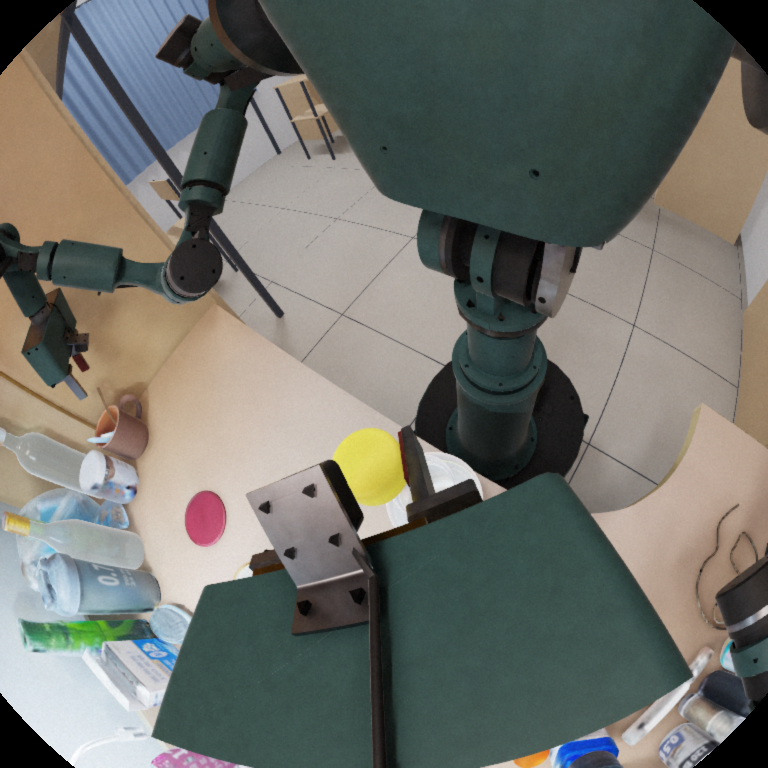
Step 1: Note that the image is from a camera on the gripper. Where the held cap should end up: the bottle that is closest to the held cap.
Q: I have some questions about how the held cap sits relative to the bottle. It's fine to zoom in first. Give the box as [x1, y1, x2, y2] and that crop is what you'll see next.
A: [290, 370, 540, 620]
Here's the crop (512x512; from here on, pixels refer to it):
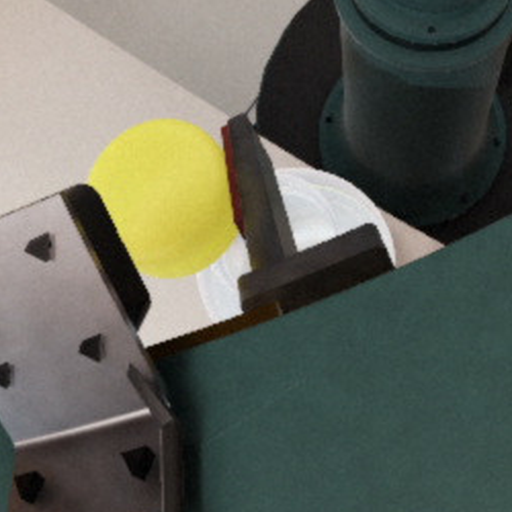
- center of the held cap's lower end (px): (175, 207)
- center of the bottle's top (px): (270, 236)
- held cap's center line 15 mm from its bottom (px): (152, 189)
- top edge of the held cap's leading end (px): (179, 140)
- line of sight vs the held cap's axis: 29.6°
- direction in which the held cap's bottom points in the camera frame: [0.36, 0.53, 0.77]

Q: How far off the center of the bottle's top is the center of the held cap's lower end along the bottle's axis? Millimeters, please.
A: Can't tell exactly when looking along the axis: about 0 to 18 mm. A look from the side would settle it.
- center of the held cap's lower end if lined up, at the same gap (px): (264, 229)
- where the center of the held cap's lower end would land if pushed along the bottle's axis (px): (186, 216)
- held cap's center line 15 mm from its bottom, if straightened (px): (159, 194)

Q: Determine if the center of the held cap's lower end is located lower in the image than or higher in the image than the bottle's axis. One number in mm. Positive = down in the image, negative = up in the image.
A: -7.3

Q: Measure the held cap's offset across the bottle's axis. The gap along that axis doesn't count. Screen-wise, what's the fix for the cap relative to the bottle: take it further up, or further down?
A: Take it further down on the screen.

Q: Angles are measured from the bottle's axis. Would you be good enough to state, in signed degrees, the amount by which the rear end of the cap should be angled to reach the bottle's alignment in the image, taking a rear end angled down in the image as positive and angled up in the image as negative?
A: +6.3°

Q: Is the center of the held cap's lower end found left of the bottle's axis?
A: yes
